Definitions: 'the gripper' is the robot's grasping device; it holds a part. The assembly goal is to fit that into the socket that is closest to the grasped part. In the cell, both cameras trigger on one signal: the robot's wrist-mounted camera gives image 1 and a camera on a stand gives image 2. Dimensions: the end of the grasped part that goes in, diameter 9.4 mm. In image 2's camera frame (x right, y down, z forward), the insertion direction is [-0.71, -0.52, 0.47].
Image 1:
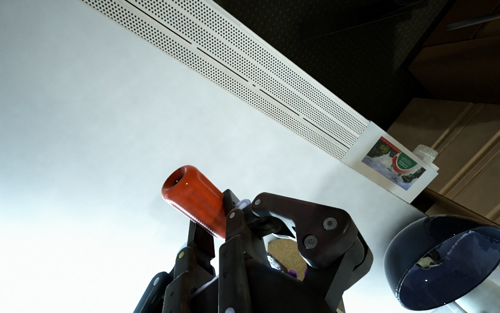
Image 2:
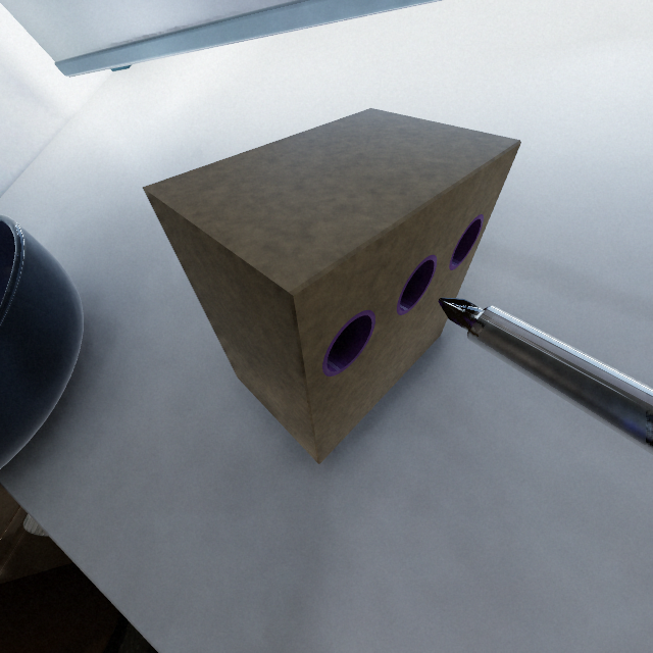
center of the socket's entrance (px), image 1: [291, 277]
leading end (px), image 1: [288, 274]
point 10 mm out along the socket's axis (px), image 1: [286, 274]
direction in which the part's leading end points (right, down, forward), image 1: [0.52, 0.68, 0.51]
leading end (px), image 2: [439, 299]
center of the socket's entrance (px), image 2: [417, 286]
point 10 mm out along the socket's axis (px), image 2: [452, 304]
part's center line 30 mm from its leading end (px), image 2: [568, 373]
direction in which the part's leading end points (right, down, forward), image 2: [-0.60, -0.53, 0.60]
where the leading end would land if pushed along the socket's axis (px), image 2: [417, 287]
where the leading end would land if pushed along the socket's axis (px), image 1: [290, 277]
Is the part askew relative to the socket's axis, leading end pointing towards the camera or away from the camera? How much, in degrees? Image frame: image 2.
away, 9.1 degrees
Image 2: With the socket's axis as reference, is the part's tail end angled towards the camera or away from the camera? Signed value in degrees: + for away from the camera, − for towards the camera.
-9.1
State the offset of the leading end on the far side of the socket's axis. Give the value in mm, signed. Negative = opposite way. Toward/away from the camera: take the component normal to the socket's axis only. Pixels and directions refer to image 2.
0.9
